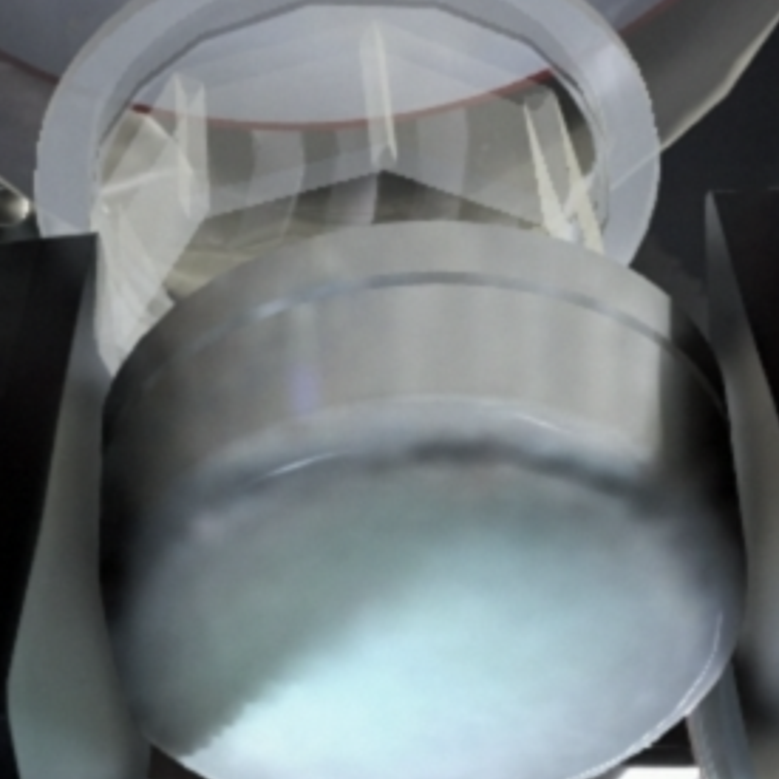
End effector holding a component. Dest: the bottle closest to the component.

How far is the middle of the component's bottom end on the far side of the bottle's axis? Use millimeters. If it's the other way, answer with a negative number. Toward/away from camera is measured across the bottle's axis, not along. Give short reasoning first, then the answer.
Leading end at (414, 444), bottle at (359, 344)
Gap along the axis ≈ 1.5 mm
Pushed straight on, it lands at (411, 419)
Its miss has a component of 80.5 px to the far side
Scale that way ≈ 15.44 px/mm
Offset = 80.5 / 15.44 = 5.2 mm
Answer: +5.2
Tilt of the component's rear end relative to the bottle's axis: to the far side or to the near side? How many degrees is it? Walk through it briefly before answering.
Leading end at (414, 444)
10 mm back along its center line: (428, 621)
If it were straight, that would be at (434, 620)
The difference has a component of 1.0 px to the far side
At about 14.59 px/mm, that's 1.0 / 14.59 = 0.1 mm
Its rear end leans asin(0.1 / 10) = 1° that way, so its leading end points to the near side
Answer: far side, 1°
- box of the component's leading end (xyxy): [97, 216, 724, 633]
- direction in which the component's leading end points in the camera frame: [-0.10, -0.74, 0.67]
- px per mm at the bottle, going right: 23.0
